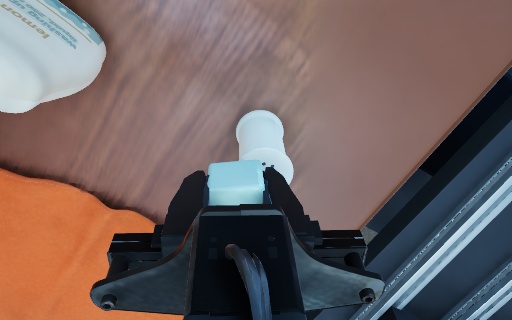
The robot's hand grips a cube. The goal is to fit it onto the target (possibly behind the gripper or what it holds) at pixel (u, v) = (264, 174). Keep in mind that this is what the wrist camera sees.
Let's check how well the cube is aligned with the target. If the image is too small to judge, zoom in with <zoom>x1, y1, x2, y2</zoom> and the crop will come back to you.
<zoom>110, 60, 310, 260</zoom>
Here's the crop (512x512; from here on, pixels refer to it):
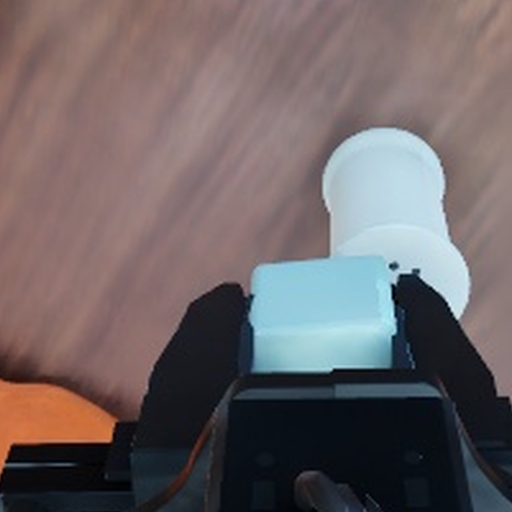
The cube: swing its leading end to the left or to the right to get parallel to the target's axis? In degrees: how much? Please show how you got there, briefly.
Leading end at x=324, y=312
10 mm back along its center line: x=325, y=341
If it were straight, that would be at x=324, y=341
The difference has a component of 0.9 px to the right
At about 5.48 px/mm, that's 0.9 / 5.48 = 0.2 mm
Its back end leans asin(0.2 / 10) = 1° that way, so its leading end points to the left
Answer: 1° right
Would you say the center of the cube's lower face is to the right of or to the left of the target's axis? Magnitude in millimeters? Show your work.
Leading end at x=324, y=312, target at x=395, y=292
Gap along the axis ≈ 6.7 mm
Pushed straight on, it lands at x=324, y=293
Its miss has a component of 70.5 px to the left
Scale that way ≈ 5.09 px/mm
Offset = 70.5 / 5.09 = 13.9 mm
Answer: 13.9 mm left
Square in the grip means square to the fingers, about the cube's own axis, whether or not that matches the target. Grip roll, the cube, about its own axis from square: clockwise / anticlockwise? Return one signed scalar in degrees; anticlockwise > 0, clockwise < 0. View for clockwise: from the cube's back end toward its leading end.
+6
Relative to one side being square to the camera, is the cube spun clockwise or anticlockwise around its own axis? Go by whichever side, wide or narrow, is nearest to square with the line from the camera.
Anticlockwise
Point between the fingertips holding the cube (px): x=324, y=327
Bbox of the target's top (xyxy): [320, 226, 470, 354]
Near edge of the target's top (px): x=392, y=225
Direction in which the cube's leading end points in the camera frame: [-0.06, -0.49, 0.87]
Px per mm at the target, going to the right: 5.1
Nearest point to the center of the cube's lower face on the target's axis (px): x=397, y=310
